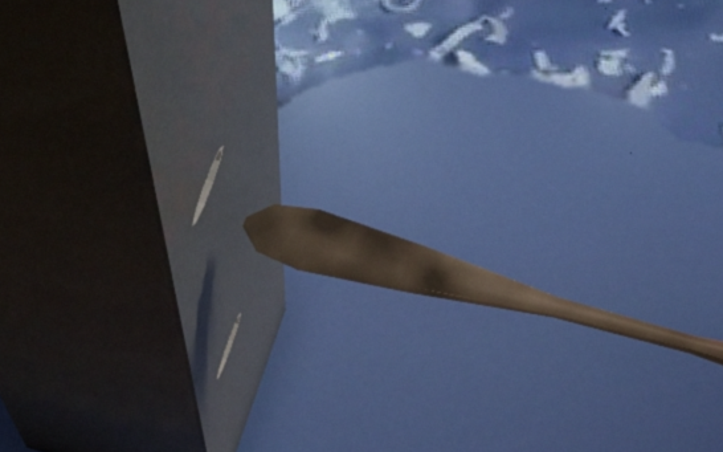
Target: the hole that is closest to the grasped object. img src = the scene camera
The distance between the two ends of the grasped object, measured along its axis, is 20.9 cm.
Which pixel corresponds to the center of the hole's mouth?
(208, 185)
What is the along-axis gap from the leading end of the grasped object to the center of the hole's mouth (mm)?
4.6
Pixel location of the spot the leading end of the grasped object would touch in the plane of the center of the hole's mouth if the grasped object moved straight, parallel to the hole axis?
(212, 213)
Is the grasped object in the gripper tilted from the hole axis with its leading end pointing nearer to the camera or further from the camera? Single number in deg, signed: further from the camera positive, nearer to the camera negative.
0.5
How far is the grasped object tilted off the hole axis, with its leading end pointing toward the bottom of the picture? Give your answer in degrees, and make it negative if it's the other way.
-0.2
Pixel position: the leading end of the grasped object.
(244, 221)
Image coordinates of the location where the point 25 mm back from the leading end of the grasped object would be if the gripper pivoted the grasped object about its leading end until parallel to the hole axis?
(425, 270)
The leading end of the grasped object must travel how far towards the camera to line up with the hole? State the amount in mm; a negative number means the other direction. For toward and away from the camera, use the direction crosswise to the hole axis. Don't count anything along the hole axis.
7.1
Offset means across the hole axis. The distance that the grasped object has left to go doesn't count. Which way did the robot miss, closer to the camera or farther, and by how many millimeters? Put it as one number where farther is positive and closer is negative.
+7.1 mm
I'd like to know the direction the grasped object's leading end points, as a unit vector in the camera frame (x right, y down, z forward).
[-0.93, -0.26, 0.25]
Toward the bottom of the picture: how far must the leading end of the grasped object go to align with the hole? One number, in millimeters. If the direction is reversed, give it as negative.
-3.5
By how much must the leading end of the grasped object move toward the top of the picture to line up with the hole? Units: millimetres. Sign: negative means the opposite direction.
3.5
